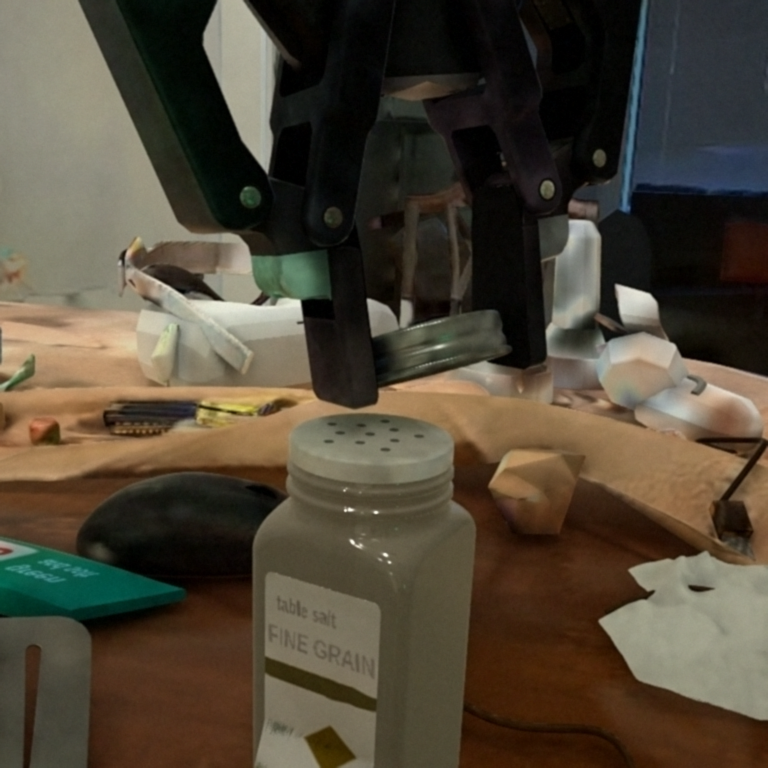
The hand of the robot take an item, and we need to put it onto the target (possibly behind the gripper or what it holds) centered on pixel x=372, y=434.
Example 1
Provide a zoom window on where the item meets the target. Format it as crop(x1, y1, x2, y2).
crop(270, 190, 670, 590)
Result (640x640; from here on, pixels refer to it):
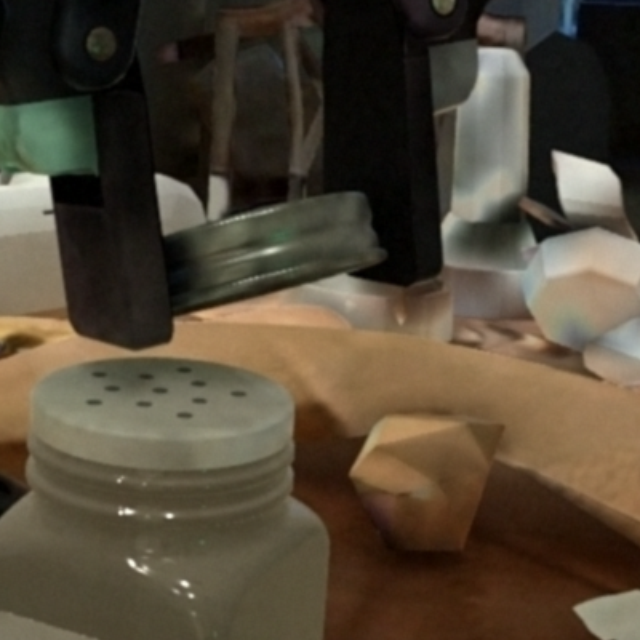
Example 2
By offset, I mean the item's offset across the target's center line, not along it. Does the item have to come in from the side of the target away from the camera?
Yes
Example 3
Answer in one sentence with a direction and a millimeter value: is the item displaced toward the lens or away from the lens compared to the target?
It is displaced 22 mm away from the lens.
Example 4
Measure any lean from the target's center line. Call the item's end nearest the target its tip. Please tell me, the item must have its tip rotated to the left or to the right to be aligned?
To the left.
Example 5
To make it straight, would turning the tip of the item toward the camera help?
No
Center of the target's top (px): [163, 390]
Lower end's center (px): [252, 294]
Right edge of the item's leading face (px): [388, 259]
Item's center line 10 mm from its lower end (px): [237, 234]
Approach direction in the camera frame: [-0.04, 0.97, 0.24]
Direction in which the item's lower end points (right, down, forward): [0.25, 0.97, -0.03]
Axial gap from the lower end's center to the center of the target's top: 10 mm
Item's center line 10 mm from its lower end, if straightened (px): [256, 233]
